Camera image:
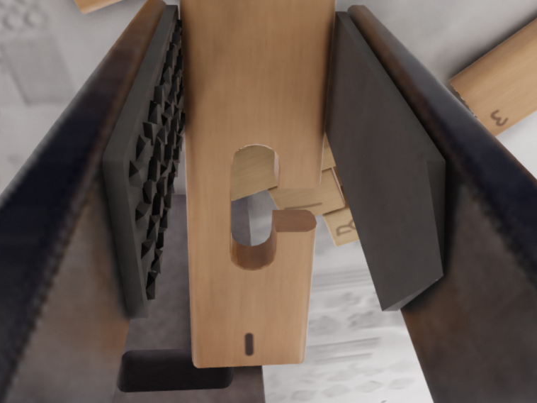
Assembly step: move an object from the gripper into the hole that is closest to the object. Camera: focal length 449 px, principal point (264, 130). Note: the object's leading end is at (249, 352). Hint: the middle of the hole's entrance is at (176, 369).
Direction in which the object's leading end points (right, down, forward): [-0.03, 0.93, 0.36]
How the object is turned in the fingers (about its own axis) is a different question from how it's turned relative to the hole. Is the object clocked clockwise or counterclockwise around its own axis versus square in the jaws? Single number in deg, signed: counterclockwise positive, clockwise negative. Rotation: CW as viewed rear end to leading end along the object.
1
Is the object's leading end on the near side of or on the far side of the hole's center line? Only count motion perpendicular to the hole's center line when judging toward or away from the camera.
Far side
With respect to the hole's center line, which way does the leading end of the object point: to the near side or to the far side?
Near side
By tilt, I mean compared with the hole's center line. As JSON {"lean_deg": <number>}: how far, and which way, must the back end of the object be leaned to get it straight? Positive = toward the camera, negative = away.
{"lean_deg": 15}
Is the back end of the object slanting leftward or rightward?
It slants leftward.
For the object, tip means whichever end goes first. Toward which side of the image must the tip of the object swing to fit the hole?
Left
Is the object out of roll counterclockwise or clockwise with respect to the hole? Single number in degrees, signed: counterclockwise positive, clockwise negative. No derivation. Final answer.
-2
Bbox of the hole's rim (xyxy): [116, 347, 234, 392]
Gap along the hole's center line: 10.5 mm
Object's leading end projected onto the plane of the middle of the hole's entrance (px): (244, 371)
